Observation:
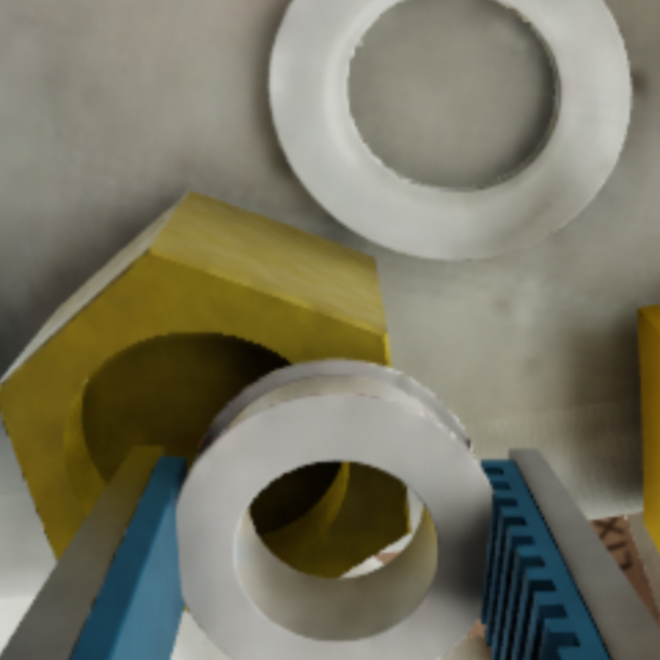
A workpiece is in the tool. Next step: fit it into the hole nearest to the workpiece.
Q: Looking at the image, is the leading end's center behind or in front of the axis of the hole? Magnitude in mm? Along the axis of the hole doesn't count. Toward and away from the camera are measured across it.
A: 0 mm
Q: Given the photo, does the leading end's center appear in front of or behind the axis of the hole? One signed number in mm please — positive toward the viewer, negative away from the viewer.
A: 0
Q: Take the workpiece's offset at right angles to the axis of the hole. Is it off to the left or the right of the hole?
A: right
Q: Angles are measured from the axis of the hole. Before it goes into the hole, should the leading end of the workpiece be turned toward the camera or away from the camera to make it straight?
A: toward
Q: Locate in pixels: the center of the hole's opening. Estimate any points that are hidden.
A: (203, 466)
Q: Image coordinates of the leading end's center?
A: (335, 500)
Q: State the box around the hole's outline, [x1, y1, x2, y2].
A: [63, 332, 348, 579]
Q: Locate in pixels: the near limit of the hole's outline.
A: (213, 332)
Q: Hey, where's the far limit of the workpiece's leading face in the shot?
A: (316, 623)
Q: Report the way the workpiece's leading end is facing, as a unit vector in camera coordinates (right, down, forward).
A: [0.00, -0.33, 0.95]
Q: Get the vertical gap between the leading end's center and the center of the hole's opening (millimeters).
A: 4 mm
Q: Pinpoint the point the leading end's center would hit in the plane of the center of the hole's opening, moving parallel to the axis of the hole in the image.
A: (335, 483)
